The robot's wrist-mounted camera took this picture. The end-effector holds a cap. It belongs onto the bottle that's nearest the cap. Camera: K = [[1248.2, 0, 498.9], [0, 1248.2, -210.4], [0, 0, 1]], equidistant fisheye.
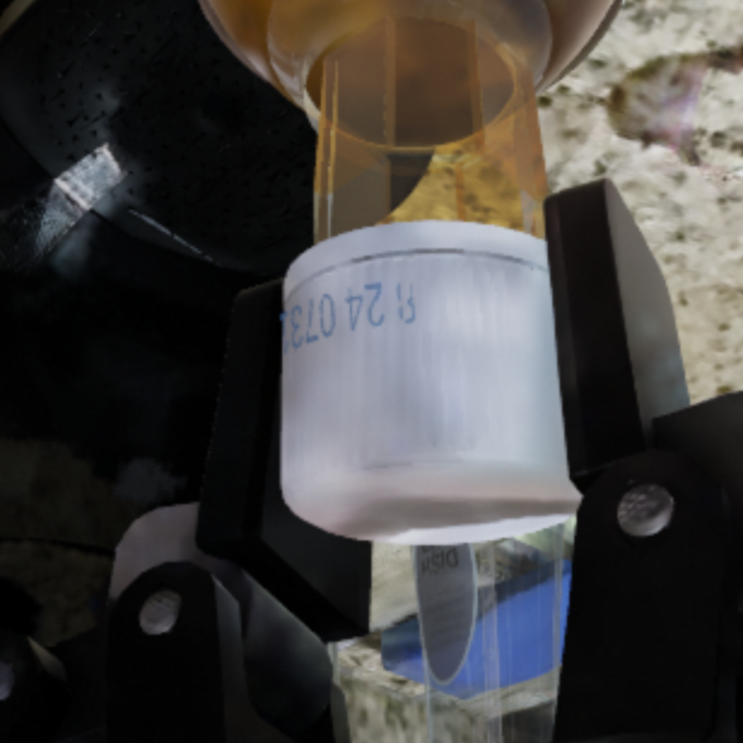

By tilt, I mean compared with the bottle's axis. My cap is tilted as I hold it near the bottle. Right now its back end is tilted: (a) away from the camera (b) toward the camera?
a

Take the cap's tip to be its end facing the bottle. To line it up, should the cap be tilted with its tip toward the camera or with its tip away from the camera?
Tilt it 15.4° with its tip away from the camera.

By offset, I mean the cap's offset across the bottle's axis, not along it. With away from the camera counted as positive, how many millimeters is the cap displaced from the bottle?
4.9 mm

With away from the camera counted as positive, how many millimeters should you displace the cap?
-4.9 mm
